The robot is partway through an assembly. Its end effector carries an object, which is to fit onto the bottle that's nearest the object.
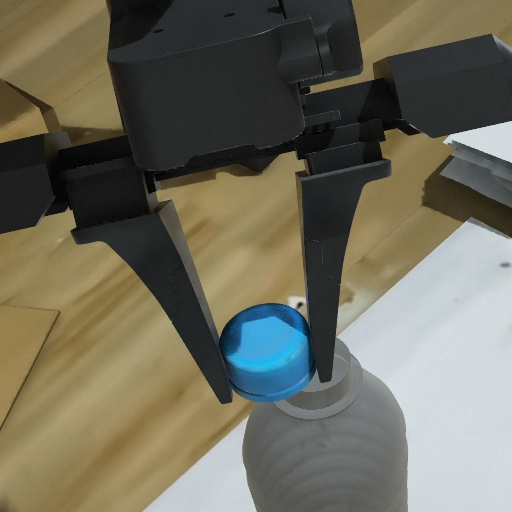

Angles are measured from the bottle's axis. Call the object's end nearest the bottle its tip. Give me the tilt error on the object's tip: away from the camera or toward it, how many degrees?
Toward the camera, 3°
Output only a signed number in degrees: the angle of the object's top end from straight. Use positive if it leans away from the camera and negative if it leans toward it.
3
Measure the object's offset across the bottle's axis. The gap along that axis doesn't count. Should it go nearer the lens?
No
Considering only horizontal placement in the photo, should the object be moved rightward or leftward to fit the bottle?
It should be moved rightward.
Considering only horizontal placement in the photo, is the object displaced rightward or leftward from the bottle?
It's displaced leftward.
